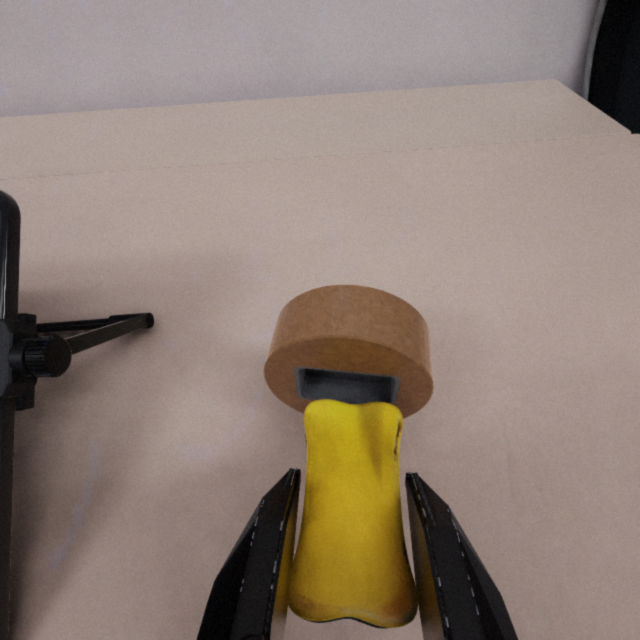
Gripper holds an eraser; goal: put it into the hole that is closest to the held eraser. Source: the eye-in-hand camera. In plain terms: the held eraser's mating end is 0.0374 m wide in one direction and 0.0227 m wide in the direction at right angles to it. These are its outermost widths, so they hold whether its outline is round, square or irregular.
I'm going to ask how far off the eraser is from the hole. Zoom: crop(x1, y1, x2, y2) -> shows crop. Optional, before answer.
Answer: crop(90, 270, 460, 640)
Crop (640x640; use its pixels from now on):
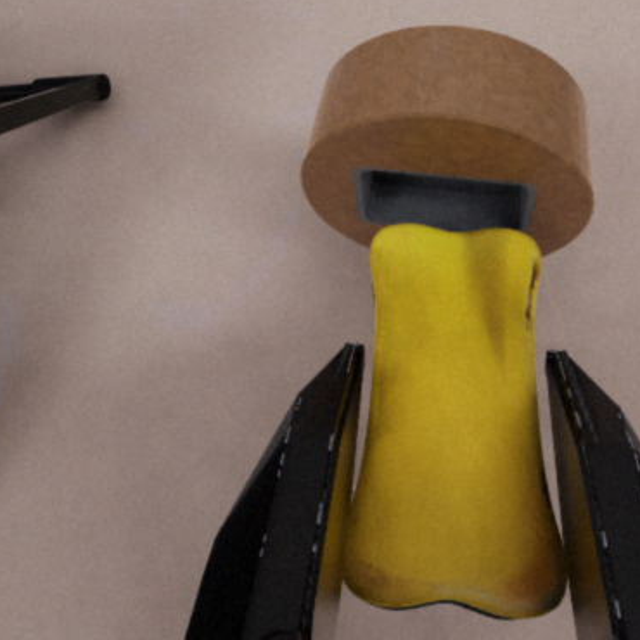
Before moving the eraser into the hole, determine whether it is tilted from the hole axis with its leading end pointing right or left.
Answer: left
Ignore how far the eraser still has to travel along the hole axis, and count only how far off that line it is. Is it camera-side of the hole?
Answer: No.
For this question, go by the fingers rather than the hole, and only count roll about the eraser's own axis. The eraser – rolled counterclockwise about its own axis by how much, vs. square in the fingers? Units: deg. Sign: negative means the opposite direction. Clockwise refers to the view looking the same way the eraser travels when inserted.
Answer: -1
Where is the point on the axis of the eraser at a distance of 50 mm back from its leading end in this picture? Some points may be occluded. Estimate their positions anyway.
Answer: (451, 497)
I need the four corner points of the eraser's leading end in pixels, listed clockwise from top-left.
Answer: (383, 217), (527, 223), (515, 266), (386, 260)
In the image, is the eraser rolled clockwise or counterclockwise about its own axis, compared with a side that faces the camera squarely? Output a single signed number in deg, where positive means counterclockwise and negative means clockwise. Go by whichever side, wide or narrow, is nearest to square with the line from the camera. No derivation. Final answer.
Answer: -2
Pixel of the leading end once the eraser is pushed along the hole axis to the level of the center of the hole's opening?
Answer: (455, 212)
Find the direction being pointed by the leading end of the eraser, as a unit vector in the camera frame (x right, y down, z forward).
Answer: [0.06, -0.77, 0.63]
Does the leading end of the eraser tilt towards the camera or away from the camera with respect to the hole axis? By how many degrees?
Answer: towards, 1 degree
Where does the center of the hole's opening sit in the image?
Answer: (442, 205)
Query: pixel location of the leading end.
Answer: (452, 243)
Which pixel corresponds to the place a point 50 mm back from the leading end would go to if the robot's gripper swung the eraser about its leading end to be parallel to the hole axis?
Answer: (430, 494)
